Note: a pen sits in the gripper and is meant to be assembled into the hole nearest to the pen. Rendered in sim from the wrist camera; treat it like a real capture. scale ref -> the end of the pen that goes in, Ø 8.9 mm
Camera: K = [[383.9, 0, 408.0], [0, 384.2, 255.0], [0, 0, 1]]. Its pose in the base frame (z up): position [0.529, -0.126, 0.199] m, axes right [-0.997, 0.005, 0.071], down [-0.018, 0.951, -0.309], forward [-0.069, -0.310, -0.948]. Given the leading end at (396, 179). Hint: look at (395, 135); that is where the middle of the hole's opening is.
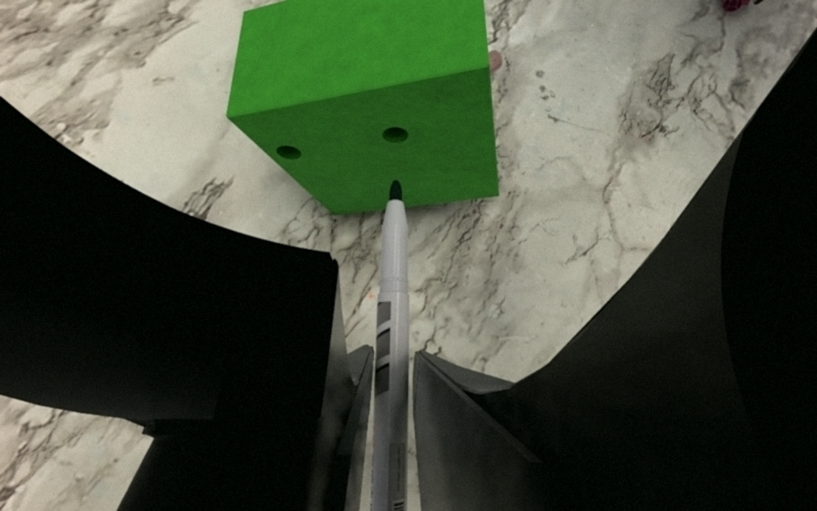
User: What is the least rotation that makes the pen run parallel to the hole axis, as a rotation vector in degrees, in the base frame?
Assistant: [2, 0, 1]
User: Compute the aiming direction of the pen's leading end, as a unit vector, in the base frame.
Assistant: [-0.01, -1.00, 0.04]
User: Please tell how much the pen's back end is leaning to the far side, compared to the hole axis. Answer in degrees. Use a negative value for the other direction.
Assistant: 2.4
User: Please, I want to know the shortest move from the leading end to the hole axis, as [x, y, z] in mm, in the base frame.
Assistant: [0.2, 0.0, -4.0]
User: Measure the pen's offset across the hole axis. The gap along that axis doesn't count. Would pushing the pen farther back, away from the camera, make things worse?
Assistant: No
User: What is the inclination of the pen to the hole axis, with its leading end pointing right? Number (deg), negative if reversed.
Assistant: 0.8
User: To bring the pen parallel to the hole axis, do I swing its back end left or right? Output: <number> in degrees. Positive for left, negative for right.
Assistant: -0.8
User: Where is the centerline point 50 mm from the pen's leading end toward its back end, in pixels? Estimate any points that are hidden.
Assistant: (392, 325)
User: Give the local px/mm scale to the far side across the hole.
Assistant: 1.6
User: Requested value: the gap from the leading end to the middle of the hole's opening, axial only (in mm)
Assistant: 20.8 mm
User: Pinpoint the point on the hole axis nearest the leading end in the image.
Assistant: (395, 185)
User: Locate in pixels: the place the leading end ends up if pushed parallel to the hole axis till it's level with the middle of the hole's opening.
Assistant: (396, 128)
